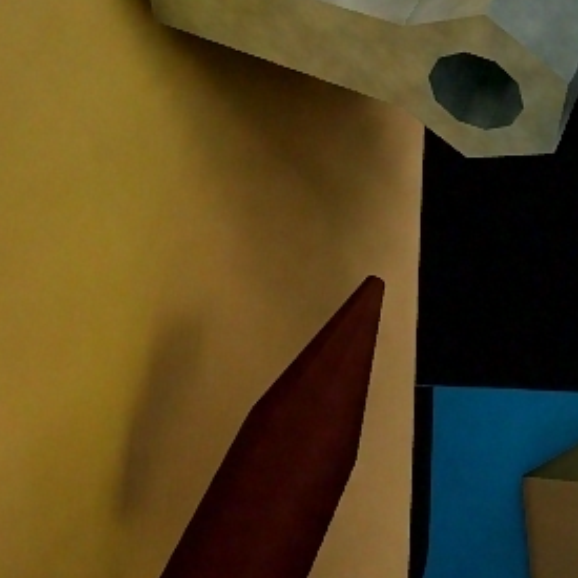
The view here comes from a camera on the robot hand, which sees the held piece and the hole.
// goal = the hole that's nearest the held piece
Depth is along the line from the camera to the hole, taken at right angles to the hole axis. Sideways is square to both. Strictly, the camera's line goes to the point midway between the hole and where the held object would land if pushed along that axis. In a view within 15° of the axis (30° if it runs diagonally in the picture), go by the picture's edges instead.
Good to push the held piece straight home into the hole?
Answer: No. Swing the held piece's rear end 5.4° away from the viewer, pivoting on its leading end. Move the held piece 1.6 mm away from the viewer. Then guide it straight in.
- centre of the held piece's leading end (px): (375, 282)
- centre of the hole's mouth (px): (475, 92)
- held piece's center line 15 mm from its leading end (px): (309, 419)
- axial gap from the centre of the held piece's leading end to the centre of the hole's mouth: 29.5 mm
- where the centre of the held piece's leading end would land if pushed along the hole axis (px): (480, 84)
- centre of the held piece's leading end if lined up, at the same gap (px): (371, 289)
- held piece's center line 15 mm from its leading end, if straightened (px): (301, 422)
